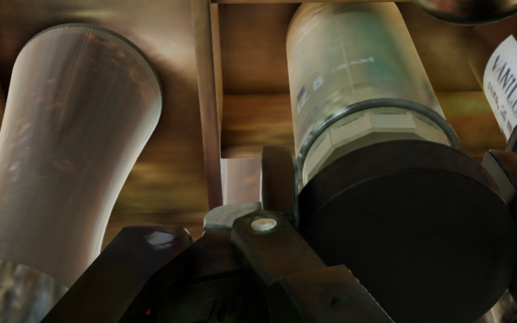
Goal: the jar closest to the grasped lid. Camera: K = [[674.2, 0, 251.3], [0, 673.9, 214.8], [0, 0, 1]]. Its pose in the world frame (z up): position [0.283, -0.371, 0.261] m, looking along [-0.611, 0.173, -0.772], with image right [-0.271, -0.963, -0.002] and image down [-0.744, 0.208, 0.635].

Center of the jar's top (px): [382, 192]
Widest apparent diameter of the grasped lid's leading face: 223 px
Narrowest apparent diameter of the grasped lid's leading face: 172 px
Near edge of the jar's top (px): [366, 128]
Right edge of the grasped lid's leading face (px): [504, 207]
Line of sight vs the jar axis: 39 deg
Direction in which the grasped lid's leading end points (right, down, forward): [0.00, -0.57, 0.82]
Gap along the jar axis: 34 mm
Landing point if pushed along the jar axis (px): [372, 151]
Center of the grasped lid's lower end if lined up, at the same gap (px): [403, 278]

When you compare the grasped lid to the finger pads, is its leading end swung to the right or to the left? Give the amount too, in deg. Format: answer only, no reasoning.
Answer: 0 deg

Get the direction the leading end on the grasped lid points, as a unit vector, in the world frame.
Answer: [-0.07, 0.03, -1.00]

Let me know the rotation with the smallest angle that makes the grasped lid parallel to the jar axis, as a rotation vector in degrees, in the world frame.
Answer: [-2, -4, 0]

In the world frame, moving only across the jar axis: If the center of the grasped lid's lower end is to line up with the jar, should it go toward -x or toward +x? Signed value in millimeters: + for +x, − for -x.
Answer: -15

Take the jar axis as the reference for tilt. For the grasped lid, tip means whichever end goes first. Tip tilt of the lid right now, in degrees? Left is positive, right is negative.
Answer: +2°

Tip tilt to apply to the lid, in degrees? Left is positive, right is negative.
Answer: -2°

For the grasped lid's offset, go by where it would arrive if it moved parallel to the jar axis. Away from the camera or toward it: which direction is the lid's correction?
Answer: Away from the camera.

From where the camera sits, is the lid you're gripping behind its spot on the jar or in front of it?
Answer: In front

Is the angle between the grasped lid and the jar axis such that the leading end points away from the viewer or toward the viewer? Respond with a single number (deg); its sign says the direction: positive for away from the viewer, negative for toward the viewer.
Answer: 4

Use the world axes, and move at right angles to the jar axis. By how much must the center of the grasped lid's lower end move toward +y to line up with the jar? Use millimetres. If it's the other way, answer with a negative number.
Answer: 0
